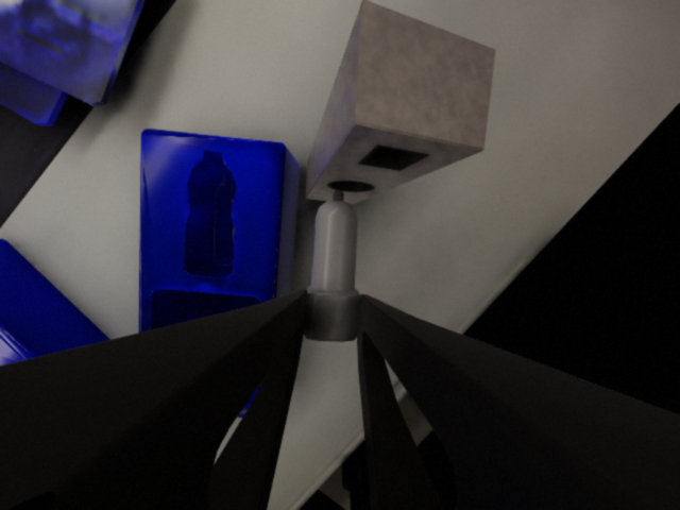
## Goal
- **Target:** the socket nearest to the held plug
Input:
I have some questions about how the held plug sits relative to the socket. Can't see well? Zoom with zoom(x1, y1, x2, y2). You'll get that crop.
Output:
zoom(190, 160, 400, 370)
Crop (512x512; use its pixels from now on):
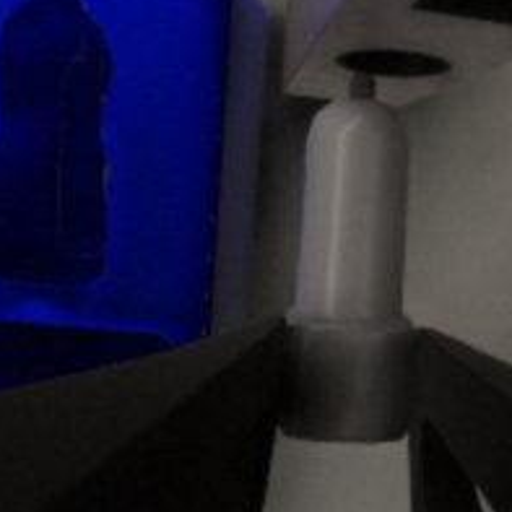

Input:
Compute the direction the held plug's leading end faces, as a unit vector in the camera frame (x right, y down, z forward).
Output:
[0.06, -1.00, 0.02]

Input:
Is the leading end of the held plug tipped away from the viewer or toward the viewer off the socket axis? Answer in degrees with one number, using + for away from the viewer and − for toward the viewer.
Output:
6

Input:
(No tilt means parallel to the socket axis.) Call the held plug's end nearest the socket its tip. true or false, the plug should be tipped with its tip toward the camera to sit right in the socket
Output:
true

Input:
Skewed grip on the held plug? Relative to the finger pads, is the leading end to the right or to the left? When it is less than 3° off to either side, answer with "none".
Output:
none

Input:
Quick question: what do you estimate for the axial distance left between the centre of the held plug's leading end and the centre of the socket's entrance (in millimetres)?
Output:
3.4 mm

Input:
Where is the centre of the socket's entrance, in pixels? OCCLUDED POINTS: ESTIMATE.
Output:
(392, 64)

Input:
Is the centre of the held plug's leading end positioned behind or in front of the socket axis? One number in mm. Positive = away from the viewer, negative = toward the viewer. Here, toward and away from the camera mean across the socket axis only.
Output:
-7.5

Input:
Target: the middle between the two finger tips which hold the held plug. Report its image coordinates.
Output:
(348, 358)

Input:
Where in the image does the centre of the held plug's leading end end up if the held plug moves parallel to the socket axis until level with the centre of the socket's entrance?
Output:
(364, 52)
